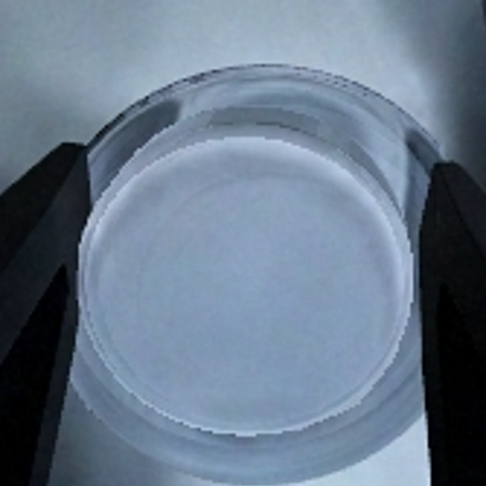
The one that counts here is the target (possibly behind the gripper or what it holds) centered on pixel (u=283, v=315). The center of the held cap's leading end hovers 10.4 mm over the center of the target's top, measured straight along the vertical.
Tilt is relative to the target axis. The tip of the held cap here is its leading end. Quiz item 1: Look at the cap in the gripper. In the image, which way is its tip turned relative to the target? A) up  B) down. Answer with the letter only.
A

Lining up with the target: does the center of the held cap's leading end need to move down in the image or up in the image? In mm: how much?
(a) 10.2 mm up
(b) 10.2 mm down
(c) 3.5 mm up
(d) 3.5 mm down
b

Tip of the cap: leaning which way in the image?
Right
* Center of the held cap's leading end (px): (251, 254)
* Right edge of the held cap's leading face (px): (409, 251)
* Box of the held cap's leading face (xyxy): [94, 104, 408, 397]
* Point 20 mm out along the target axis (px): (298, 337)
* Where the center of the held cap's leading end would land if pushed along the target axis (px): (247, 249)
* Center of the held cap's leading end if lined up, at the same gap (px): (290, 326)
